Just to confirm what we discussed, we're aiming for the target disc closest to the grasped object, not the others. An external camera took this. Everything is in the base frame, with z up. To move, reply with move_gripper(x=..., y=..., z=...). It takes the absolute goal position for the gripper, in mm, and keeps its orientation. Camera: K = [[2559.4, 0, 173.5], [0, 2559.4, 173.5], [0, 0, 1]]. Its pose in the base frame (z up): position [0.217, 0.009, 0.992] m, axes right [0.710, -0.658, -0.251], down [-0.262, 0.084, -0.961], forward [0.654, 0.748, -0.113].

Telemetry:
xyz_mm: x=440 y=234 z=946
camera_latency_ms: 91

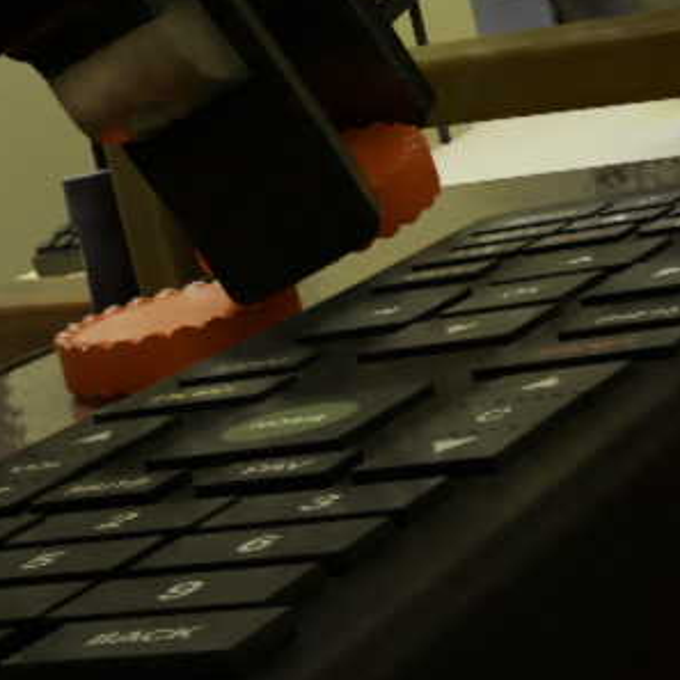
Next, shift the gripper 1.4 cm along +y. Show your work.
Now at x=440 y=234 z=946
Move by x=0 y=14 z=0
x: 440 + 0 = 440
y: 234 + 14 = 248
z: 946 + 0 = 946
Final answer: move_gripper(x=440, y=248, z=946)
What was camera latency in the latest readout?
91 ms
